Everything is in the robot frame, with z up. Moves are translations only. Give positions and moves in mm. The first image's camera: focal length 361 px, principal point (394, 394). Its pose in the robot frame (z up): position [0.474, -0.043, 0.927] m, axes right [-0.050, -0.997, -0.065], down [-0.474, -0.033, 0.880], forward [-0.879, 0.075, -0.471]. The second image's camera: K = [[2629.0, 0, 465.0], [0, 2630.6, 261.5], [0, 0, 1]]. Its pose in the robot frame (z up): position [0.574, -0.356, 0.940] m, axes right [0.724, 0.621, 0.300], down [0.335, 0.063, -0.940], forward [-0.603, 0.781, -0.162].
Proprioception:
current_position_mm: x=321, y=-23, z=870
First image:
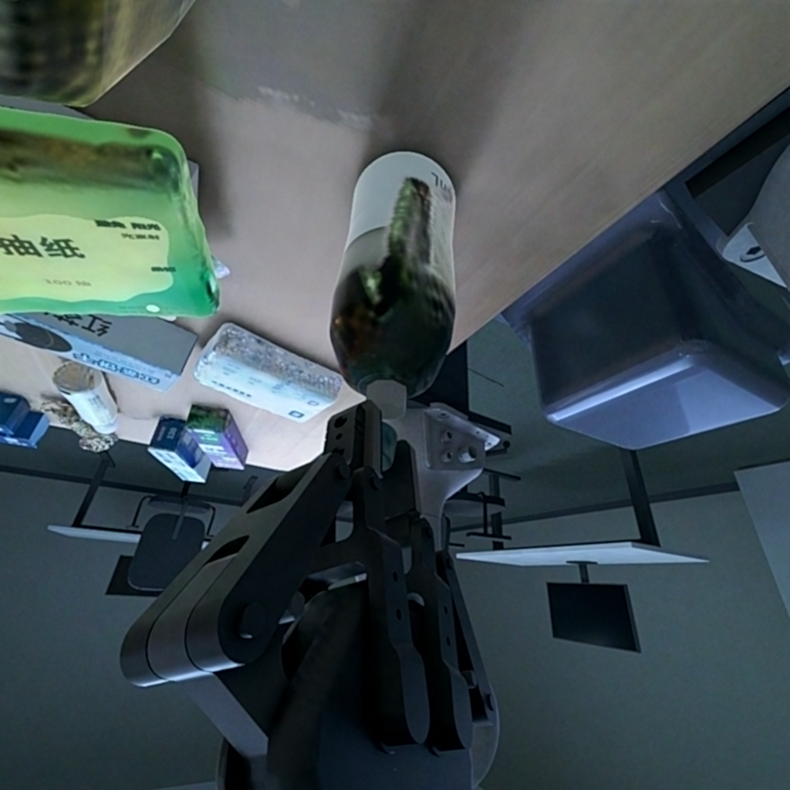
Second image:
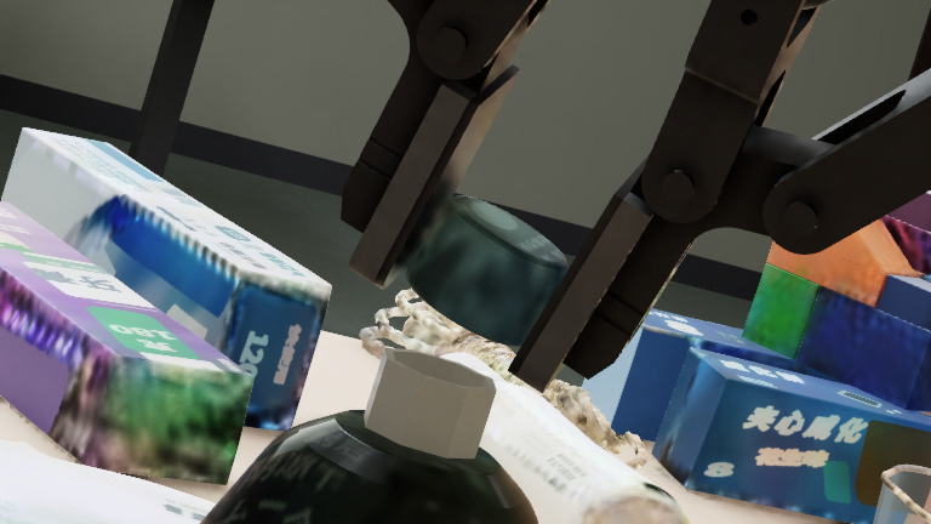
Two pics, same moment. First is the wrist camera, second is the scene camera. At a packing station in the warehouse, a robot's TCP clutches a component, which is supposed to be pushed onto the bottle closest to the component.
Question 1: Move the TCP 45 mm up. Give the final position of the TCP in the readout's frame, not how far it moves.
x=321, y=-23, z=915

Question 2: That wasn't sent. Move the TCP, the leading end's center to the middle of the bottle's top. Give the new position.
x=324, y=-29, z=861
